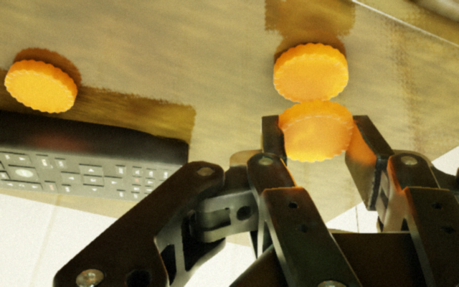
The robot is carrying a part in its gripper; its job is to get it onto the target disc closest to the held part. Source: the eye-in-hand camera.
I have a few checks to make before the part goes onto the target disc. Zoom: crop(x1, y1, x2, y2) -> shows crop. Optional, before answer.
crop(230, 20, 380, 170)
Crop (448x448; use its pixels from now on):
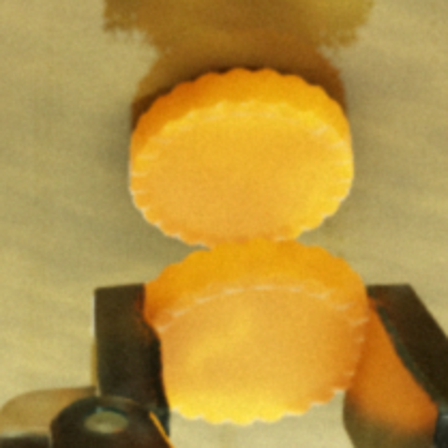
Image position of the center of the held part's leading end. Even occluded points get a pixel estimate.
(247, 317)
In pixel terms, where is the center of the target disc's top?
(240, 182)
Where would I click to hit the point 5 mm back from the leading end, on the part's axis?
(251, 345)
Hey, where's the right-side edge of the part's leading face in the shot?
(367, 304)
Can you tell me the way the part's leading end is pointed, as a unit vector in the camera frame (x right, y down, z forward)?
[0.01, -0.79, 0.61]
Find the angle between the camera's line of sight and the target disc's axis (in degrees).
48.5 degrees
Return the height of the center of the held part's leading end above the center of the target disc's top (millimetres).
22.7 mm
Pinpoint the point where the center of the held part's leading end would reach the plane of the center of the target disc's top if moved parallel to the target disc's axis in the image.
(241, 190)
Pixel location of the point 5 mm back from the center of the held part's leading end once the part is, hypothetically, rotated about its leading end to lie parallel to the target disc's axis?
(248, 347)
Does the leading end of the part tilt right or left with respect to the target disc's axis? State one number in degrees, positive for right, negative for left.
-4.3
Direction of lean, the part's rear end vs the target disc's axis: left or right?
Right
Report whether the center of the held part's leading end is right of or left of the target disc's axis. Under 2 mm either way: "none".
none
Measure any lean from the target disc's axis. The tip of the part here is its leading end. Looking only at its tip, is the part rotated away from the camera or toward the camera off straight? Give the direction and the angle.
Away from the camera, 4.0°
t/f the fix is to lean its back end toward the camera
false
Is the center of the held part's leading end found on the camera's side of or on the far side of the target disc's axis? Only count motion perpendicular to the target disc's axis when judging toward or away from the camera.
Far side
